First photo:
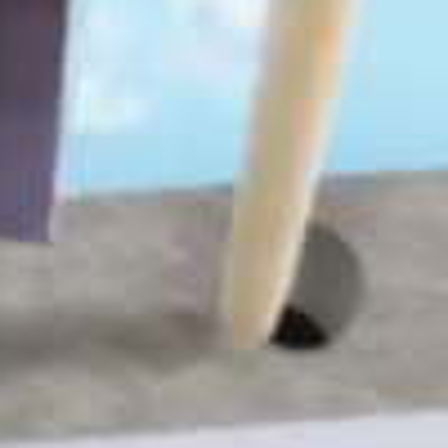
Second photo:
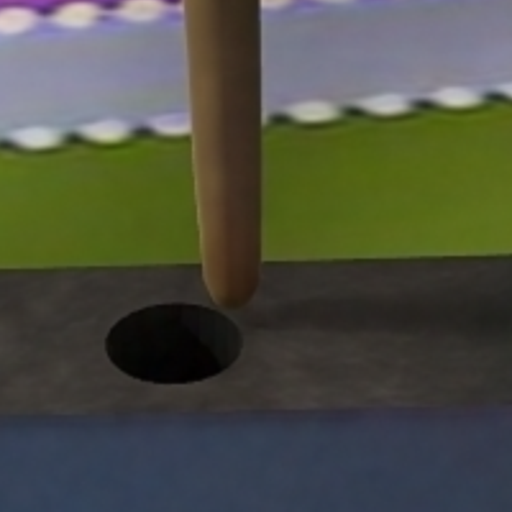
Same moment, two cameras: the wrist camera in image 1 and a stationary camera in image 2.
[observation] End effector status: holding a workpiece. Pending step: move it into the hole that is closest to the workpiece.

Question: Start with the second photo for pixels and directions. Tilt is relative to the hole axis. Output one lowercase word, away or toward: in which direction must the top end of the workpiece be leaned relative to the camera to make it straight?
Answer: away
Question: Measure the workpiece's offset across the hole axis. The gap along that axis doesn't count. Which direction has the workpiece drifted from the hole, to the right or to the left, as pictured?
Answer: It has drifted to the right.
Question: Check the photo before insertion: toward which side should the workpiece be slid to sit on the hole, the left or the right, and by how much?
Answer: The left, 5 mm
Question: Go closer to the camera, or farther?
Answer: Closer.
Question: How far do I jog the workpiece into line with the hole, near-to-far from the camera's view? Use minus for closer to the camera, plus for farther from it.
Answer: -3 mm
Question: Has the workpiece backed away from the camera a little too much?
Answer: Yes
